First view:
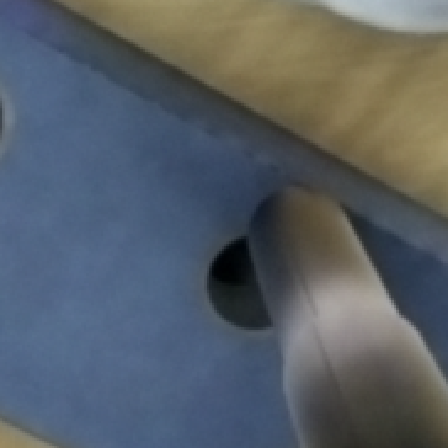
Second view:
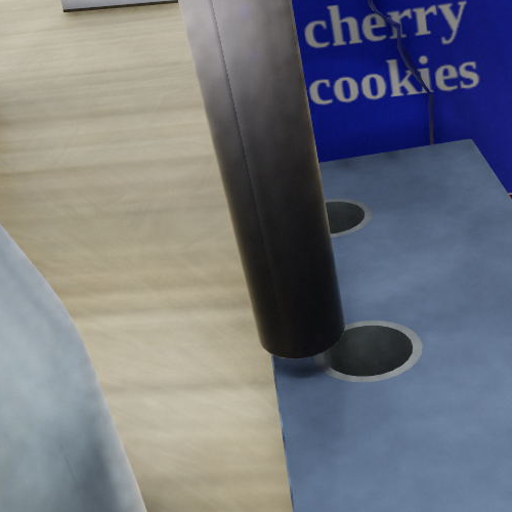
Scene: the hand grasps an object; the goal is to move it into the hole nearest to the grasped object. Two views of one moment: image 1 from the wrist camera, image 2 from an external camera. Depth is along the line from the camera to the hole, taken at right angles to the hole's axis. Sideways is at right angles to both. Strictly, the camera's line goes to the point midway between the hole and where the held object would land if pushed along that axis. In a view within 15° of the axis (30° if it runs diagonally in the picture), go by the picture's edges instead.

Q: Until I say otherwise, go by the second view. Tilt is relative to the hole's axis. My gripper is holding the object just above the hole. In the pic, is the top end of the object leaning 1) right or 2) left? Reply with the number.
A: 2
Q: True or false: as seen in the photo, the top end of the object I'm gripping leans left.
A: True
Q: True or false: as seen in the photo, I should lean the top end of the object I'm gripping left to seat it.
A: False
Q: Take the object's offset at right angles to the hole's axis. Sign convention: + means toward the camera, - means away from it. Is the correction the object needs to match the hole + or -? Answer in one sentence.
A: The correction is -.
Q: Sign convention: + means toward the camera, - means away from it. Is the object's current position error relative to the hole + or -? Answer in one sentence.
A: The error is +.
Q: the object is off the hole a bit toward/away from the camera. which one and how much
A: toward, 1 mm
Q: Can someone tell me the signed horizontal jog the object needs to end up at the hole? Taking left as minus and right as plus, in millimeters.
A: +11 mm
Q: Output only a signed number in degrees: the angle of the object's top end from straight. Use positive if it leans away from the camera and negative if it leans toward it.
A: -5
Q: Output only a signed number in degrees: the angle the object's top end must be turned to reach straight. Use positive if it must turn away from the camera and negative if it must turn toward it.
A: 5
